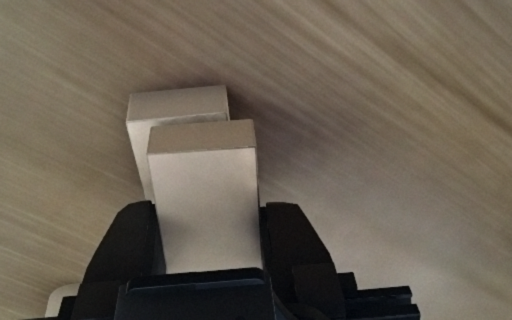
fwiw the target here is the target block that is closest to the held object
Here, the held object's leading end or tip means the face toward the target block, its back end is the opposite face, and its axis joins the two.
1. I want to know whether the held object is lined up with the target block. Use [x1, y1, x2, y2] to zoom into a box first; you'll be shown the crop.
[40, 20, 340, 320]
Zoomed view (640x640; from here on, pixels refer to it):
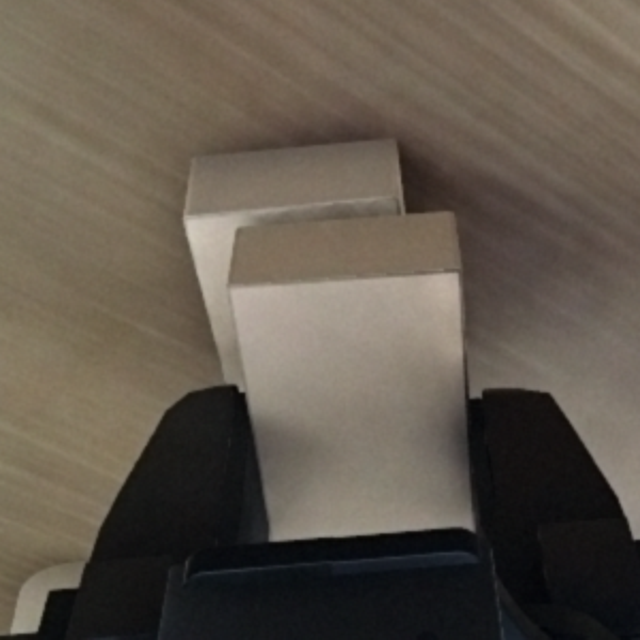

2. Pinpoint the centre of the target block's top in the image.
[320, 363]

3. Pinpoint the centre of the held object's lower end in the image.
[364, 393]

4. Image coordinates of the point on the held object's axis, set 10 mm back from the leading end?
[365, 436]

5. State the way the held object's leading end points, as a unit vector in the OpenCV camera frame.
[-0.07, -0.55, 0.83]

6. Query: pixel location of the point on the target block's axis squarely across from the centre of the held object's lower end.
[320, 394]

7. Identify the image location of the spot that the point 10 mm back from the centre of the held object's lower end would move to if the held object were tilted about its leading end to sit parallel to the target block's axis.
[365, 443]

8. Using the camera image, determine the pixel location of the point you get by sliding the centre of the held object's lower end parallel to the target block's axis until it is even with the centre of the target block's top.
[364, 362]

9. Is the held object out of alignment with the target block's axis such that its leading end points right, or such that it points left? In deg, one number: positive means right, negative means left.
0

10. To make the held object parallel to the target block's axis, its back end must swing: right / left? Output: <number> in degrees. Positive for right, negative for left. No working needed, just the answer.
0

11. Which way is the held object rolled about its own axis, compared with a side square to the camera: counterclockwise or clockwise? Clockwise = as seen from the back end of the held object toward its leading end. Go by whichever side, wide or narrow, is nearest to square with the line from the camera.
counterclockwise

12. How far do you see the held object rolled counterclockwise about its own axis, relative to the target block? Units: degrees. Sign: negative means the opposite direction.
-1

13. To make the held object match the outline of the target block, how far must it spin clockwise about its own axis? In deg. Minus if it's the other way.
-1

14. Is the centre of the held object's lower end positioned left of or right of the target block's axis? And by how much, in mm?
right, 6.5 mm

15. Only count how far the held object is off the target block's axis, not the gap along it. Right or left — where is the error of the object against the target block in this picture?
Right

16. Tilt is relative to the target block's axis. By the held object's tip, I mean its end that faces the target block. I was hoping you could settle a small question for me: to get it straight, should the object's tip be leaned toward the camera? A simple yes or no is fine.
Yes

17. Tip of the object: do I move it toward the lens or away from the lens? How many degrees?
Toward the lens, 8°
